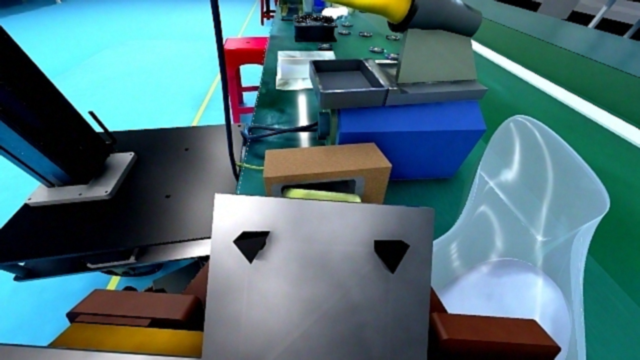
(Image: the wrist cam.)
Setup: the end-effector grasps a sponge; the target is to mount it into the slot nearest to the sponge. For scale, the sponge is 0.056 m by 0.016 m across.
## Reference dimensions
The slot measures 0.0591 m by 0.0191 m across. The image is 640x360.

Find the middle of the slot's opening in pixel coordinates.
(319, 191)
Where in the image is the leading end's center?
(321, 198)
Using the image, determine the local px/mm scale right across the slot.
1.3
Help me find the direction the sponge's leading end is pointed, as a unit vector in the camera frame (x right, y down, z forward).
[0.07, -0.58, 0.81]
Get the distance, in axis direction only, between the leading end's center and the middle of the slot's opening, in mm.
10.2 mm
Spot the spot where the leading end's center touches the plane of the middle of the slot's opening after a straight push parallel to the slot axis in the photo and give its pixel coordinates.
(319, 189)
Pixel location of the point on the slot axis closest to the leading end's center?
(321, 200)
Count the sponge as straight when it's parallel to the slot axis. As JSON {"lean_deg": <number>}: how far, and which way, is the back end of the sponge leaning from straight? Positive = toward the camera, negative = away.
{"lean_deg": 3.0}
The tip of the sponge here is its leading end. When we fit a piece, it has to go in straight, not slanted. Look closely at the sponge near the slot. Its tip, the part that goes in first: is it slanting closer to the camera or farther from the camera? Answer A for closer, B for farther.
B
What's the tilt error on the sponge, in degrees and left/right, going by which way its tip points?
12.7° right
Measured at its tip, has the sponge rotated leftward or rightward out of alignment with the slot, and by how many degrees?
Rightward, 12.7°
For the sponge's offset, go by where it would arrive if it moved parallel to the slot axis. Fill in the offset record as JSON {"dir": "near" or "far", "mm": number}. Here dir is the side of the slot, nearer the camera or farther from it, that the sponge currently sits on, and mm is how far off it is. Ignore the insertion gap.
{"dir": "near", "mm": 2.3}
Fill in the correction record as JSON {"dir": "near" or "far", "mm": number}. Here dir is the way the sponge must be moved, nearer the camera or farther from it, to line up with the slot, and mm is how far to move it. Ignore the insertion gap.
{"dir": "far", "mm": 2.3}
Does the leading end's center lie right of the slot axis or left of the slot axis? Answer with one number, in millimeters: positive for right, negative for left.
0.6
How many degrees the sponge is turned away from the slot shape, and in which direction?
3.2° clockwise
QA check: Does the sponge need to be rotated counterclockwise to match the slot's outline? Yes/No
Yes
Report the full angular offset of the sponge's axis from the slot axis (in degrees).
13.0 degrees
